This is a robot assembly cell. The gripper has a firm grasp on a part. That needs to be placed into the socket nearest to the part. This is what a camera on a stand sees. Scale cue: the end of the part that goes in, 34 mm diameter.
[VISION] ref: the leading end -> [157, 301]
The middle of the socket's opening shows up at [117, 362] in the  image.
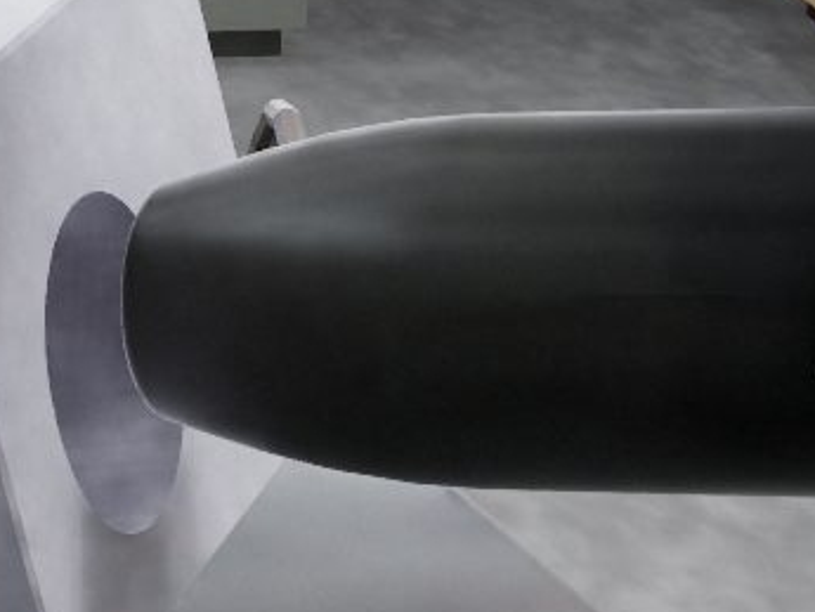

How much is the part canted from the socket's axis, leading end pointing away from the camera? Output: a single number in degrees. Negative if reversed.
-1.4
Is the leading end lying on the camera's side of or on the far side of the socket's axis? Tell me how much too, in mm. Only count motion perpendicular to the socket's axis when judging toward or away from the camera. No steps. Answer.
3 mm to the far side
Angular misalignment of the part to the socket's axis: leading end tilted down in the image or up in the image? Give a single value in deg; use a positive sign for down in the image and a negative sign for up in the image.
-6.1
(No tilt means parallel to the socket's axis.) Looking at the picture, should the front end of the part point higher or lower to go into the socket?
lower
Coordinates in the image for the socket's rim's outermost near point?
[45, 371]
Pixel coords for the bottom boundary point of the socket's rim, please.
[135, 534]
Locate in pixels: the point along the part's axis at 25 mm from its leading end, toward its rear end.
[375, 302]
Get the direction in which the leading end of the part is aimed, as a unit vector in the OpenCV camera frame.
[-0.92, 0.00, 0.38]
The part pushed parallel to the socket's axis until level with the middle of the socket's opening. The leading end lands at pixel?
[122, 305]
